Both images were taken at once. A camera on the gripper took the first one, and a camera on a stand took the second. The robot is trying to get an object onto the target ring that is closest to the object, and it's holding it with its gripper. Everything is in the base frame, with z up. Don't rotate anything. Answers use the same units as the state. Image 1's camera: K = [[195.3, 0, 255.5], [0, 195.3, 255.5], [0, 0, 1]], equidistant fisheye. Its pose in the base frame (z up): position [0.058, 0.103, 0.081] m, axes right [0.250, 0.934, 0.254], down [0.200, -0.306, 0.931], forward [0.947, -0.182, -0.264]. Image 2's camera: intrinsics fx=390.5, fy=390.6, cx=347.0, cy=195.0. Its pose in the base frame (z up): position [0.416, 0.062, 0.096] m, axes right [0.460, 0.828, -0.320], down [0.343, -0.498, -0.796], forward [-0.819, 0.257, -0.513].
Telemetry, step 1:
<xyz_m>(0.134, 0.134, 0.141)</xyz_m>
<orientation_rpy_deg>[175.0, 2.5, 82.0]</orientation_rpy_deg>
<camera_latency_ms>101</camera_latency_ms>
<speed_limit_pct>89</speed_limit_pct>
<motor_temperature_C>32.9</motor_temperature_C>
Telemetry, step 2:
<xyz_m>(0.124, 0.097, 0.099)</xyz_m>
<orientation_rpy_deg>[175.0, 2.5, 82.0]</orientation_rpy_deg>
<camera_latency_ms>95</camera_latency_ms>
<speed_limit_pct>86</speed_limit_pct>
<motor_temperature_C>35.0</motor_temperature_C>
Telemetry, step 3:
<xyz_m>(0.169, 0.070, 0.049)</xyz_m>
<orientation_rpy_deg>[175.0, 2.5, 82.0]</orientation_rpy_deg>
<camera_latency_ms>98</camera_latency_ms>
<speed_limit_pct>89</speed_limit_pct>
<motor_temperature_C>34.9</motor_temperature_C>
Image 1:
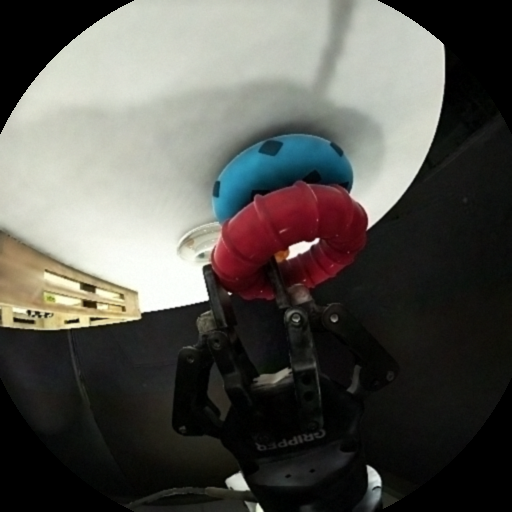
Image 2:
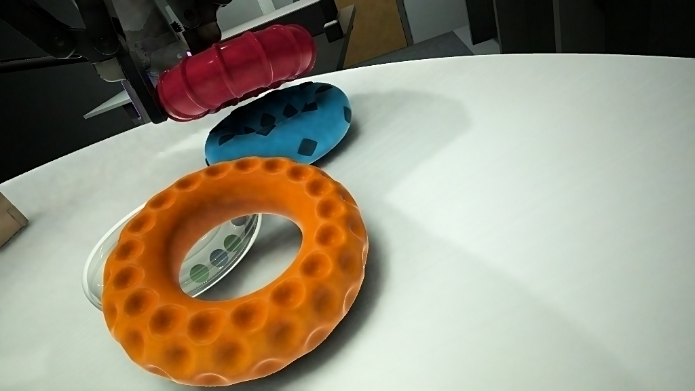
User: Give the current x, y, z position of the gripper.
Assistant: (0.169, 0.070, 0.049)
